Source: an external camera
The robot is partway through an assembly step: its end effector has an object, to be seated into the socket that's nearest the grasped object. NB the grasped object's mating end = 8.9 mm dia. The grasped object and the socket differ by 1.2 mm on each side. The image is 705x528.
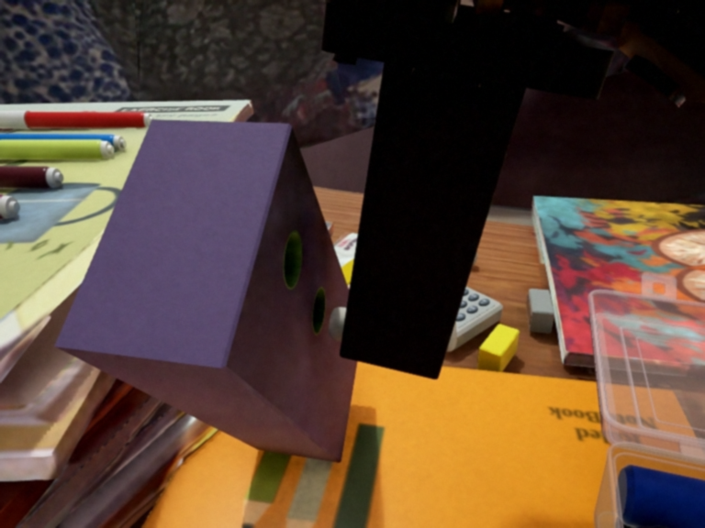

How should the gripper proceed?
Move the object 2.9 mm toward the top of the picture and 1.8 mm to the near side. Then guide it straight in.
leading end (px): (329, 323)
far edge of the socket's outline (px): (324, 311)
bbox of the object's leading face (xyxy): [325, 307, 333, 339]
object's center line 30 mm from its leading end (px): (449, 333)
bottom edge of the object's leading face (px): (328, 339)
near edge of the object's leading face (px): (325, 323)
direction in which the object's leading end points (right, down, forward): [-0.98, -0.06, 0.20]
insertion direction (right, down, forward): [-0.98, -0.08, 0.20]
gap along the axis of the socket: 2.6 mm
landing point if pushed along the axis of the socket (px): (319, 322)
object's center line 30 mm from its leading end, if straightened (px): (448, 336)
